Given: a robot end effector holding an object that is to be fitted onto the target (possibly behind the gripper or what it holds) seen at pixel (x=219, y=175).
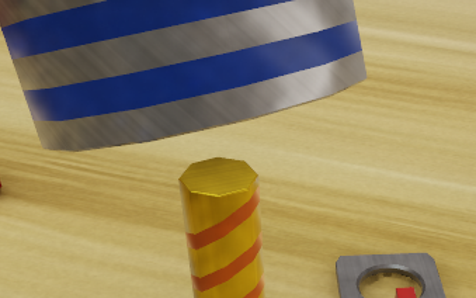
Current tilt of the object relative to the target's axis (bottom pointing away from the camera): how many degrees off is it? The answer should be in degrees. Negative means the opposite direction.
-20
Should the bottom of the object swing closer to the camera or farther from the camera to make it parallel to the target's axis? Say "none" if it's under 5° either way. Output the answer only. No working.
farther
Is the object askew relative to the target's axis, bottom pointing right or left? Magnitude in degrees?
right, 9°
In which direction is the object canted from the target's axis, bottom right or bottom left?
right
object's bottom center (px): (208, 109)
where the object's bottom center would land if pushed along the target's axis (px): (215, 175)
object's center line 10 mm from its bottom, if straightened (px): (202, 41)
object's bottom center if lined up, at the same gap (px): (212, 109)
